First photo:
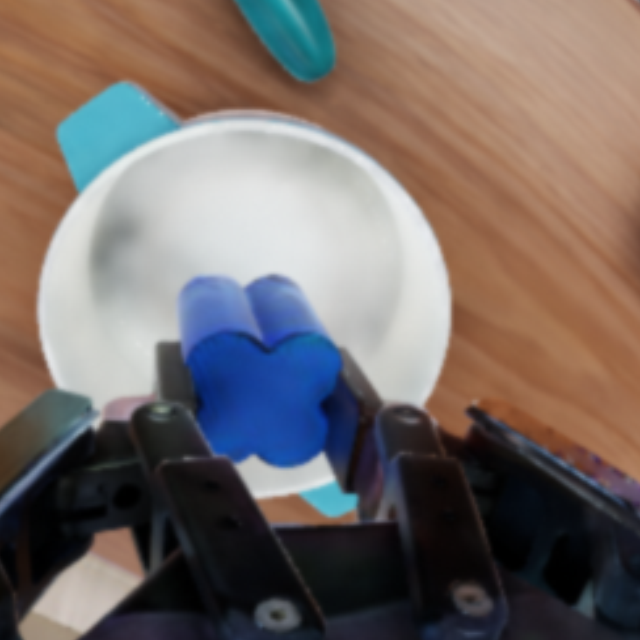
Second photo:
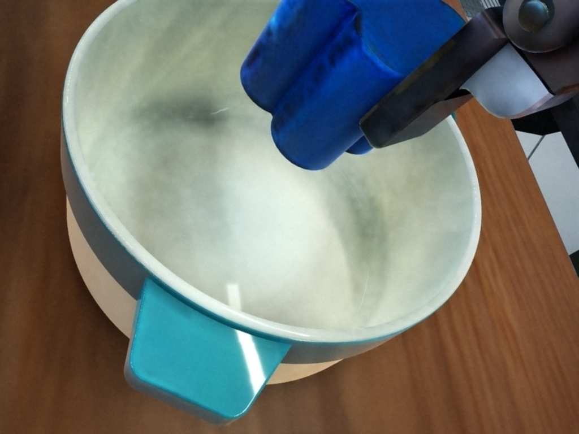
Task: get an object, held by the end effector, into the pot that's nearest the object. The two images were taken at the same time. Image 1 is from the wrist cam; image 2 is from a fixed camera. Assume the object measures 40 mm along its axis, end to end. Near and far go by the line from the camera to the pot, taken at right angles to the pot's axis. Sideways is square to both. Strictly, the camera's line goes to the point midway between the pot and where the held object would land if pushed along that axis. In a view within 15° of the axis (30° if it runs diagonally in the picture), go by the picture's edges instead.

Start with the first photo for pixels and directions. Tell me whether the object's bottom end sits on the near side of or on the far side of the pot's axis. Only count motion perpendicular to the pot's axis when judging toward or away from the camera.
Near side

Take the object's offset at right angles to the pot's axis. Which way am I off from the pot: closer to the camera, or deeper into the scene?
Closer to the camera.

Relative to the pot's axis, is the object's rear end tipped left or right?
Right

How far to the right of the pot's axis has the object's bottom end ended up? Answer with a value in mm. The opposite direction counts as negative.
-1.4

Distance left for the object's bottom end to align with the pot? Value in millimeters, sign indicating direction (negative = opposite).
-1.4
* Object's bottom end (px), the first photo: (239, 334)
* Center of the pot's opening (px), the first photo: (244, 333)
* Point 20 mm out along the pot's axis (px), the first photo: (243, 365)
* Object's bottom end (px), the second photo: (311, 105)
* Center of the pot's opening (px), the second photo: (299, 125)
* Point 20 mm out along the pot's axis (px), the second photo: (329, 75)
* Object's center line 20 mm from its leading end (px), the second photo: (351, 60)
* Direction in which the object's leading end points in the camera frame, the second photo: [-0.46, 0.38, 0.80]
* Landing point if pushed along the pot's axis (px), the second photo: (302, 119)
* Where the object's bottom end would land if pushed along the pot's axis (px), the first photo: (239, 325)

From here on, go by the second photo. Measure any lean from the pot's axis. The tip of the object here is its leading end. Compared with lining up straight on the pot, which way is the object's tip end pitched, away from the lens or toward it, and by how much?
Away from the lens, 3.1°

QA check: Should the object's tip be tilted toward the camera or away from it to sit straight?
The tip should be tilted 3.1° toward the camera.
